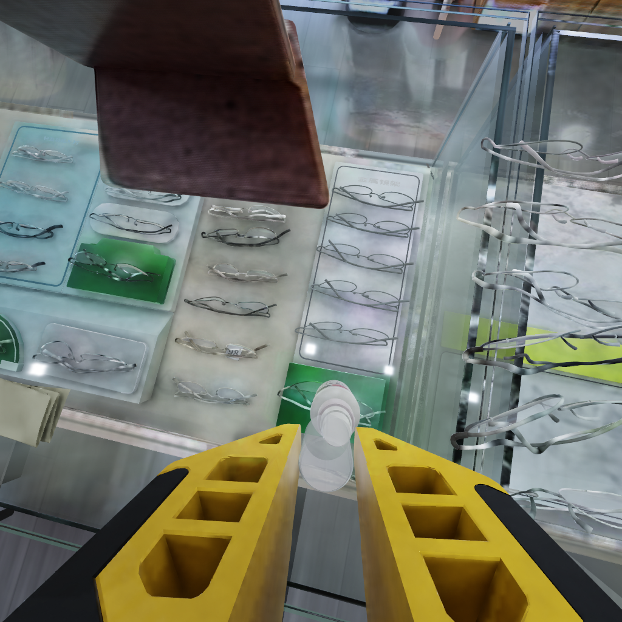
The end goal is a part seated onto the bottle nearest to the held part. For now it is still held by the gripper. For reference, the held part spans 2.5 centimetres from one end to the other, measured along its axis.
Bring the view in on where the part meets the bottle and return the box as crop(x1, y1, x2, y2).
crop(280, 390, 380, 490)
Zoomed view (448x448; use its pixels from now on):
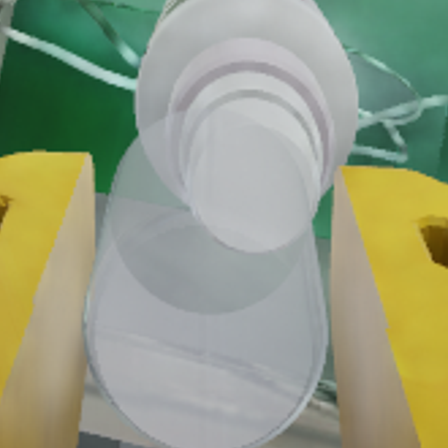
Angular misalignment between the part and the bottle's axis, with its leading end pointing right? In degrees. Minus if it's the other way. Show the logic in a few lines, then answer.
Leading end at (208, 210)
20 mm back along its center line: (205, 306)
If it were straight, that would be at (205, 285)
The difference has a component of 0.1 px left
At about 14.9 px/mm, that's 0.1 / 14.9 = 0.0 mm
Its tail end leans asin(0.0 / 20) = 0° that way
Answer: 0
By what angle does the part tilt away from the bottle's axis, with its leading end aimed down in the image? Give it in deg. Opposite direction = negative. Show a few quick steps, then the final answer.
Leading end at (208, 210)
20 mm back along its center line: (205, 306)
If it were straight, that would be at (205, 285)
The difference has a component of 21.1 px down in the image
At about 15.83 px/mm, that's 21.1 / 15.83 = 1.3 mm
Its tail end leans asin(1.3 / 20) = 4° that way, so its leading end points up in the image
Answer: -4
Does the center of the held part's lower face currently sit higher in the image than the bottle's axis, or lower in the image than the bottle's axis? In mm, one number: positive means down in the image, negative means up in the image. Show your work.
Leading end at (208, 210), bottle at (253, 188)
Gap along the axis ≈ 18.2 mm
Pushed straight on, it lands at (210, 161)
Its miss has a component of 25.6 px up in the image
Scale that way ≈ 11.05 px/mm
Offset = 25.6 / 11.05 = 2.3 mm
Answer: -2.3
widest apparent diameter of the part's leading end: 208 px
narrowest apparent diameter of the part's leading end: 198 px
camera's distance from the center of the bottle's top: 13.8 cm
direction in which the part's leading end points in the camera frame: [0.06, 0.09, 0.99]
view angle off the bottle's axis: 13°
